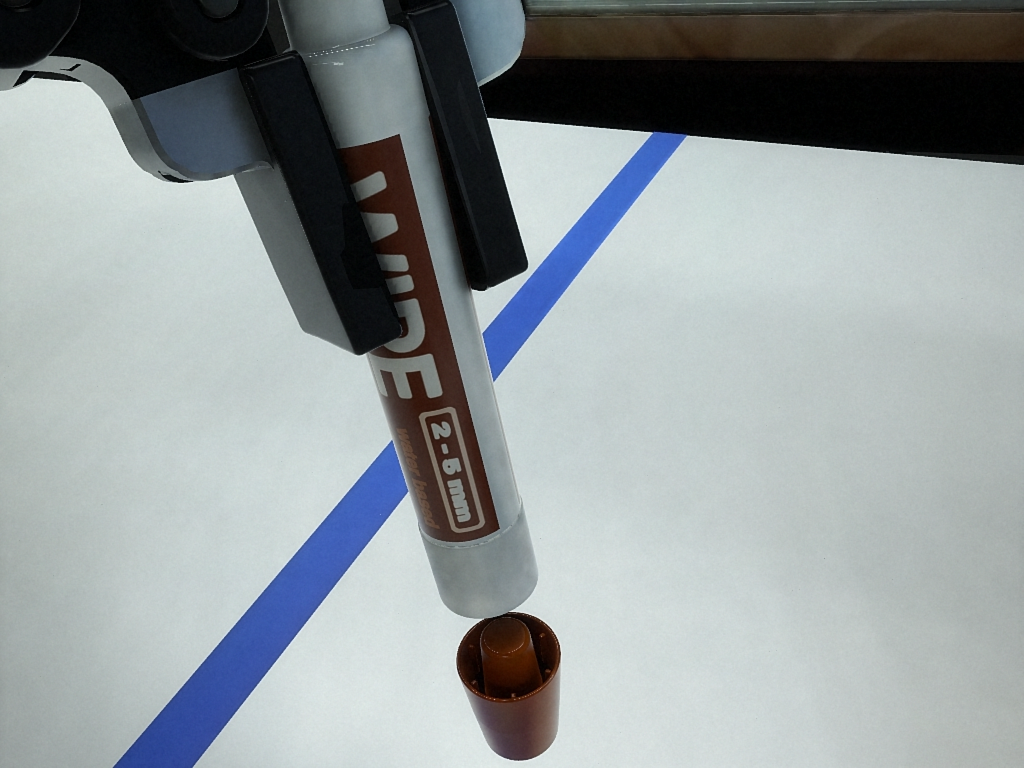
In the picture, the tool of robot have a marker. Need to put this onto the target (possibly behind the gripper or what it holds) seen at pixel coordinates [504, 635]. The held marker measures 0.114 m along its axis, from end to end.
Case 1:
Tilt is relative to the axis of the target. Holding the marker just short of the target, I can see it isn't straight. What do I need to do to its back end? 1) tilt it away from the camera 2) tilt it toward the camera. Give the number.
2

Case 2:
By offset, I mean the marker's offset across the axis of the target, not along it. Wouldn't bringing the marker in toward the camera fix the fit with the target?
Yes

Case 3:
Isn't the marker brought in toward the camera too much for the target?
No

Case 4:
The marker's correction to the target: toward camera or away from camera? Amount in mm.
Toward camera, 8 mm.

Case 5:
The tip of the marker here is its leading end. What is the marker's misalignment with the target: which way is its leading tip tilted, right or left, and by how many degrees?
Right, 3 degrees

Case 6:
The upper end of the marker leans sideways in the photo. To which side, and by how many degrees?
Left, 3°

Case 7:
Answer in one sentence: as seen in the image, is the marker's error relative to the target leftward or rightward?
Its error is leftward.
